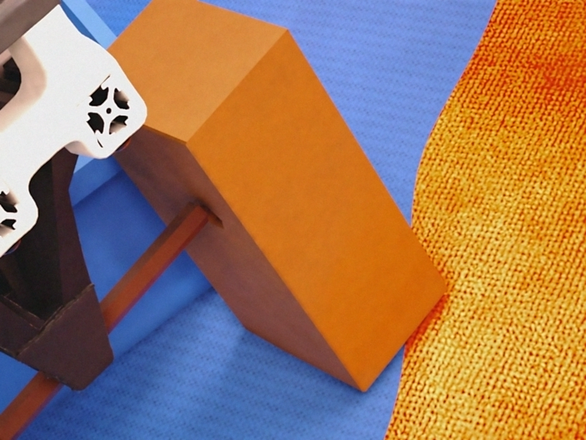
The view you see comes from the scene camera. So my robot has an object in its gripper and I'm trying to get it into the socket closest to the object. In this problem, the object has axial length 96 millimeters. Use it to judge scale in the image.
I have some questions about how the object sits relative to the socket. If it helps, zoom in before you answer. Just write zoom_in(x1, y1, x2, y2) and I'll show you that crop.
zoom_in(100, 130, 260, 290)
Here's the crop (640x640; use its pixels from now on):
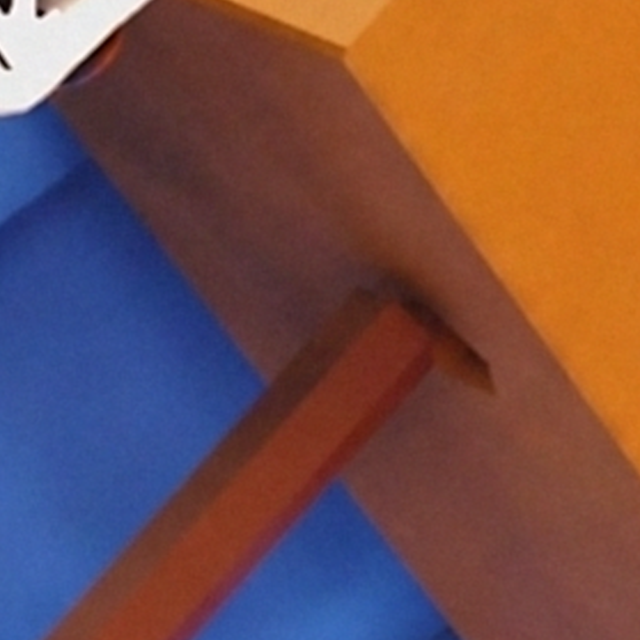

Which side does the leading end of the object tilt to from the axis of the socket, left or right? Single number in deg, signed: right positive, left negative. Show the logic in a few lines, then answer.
Leading end at [399, 321]
20 mm back along its center line: [193, 552]
If it were straight, that would be at [194, 555]
The difference has a component of 2.7 px left
At about 16.09 px/mm, that's 2.7 / 16.09 = 0.2 mm
Its back end leans asin(0.2 / 20) = 1° that way, so its leading end points right
Answer: 1

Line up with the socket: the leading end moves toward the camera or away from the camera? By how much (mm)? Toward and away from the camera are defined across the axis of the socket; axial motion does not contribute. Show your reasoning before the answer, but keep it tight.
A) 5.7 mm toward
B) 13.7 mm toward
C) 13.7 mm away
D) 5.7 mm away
Leading end at [399, 321], socket at [438, 340]
Gap along the axis ≈ 2.3 mm
Pushed straight in, it lands at [422, 295]
Its miss has a component of 23.4 px toward the camera
Scale that way ≈ 4.12 px/mm
Offset = 23.4 / 4.12 = 5.7 mm
Answer: D

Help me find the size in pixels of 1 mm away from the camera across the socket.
4.1
